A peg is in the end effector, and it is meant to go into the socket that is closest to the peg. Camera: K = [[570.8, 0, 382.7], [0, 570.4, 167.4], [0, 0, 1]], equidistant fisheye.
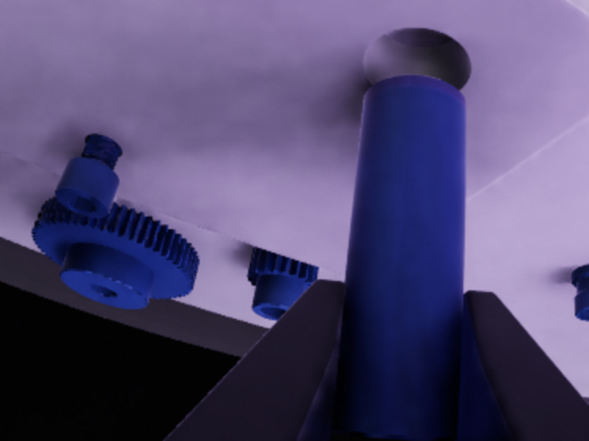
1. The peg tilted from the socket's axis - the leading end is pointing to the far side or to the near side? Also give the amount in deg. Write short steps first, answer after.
If it were straight, the peg would be seen about 49° from end-on
It's seen about 57° from end-on
Its tail end leans 57 - 49 = 8° to the far side, so its leading end points to the near side
So: Near side, 8°
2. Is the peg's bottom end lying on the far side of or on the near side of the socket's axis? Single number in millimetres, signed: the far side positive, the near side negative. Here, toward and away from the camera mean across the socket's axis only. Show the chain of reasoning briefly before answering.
Leading end at (415, 102), socket at (416, 68)
Gap along the axis ≈ 5.1 mm
Pushed straight in, it lands at (416, 78)
Its miss has a component of 10.3 px to the far side
Scale that way ≈ 4.33 px/mm
Offset = 10.3 / 4.33 = 2.4 mm
So: 2.4
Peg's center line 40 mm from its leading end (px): (397, 366)
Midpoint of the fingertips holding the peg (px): (412, 302)
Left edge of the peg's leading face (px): (363, 99)
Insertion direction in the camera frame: [0.09, -0.82, 0.56]
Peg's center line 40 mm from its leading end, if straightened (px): (395, 358)
